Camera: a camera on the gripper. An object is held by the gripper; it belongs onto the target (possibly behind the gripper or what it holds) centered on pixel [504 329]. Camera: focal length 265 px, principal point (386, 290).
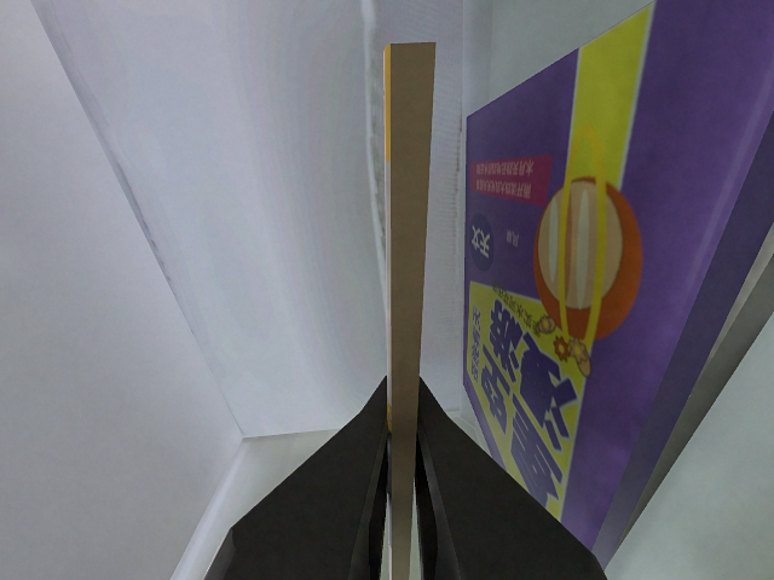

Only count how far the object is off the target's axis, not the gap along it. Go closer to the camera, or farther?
Closer.
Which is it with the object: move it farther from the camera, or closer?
Move it closer to the camera, 12 mm.
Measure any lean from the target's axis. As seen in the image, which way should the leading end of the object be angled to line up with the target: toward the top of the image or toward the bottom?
top
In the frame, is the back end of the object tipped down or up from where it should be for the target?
up
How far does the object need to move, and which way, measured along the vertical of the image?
3 mm toward the top
